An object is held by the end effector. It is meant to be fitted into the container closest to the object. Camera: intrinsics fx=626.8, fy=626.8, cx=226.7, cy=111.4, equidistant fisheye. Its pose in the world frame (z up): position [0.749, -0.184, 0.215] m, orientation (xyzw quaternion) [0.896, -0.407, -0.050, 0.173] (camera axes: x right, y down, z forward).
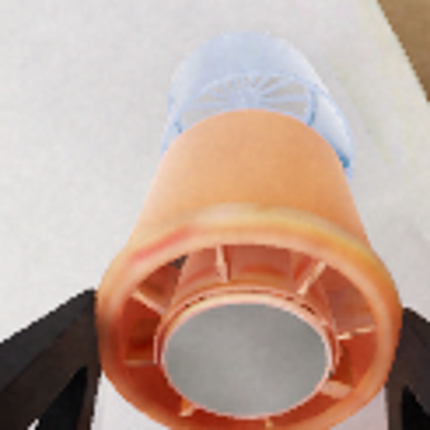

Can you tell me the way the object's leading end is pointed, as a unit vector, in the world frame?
[0.08, -0.05, -1.00]
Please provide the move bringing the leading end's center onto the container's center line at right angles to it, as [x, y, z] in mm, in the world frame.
[2.4, -3.2, 0.0]
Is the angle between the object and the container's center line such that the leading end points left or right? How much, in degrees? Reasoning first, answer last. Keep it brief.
Leading end at (250, 198)
50 mm back along its center line: (247, 330)
If it were straight, that would be at (273, 325)
The difference has a component of 26.6 px left
At about 5.39 px/mm, that's 26.6 / 5.39 = 4.9 mm
Its rear end leans asin(4.9 / 50) = 6° that way, so its leading end points right
Answer: right, 6°
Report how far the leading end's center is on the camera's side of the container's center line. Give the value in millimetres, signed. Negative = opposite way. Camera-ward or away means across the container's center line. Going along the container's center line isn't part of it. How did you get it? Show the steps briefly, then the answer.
Leading end at (250, 198), container at (258, 165)
Gap along the axis ≈ 19.8 mm
Pushed straight in, it lands at (244, 164)
Its miss has a component of 3.3 px towards the camera
Scale that way ≈ 3.17 px/mm
Offset = 3.3 / 3.17 = 1.0 mm
Answer: +1.0
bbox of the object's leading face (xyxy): [154, 107, 347, 275]
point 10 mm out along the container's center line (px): (262, 181)
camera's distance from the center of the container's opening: 17.8 cm
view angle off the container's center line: 26°
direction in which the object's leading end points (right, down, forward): [0.04, -0.38, 0.93]
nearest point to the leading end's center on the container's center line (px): (266, 198)
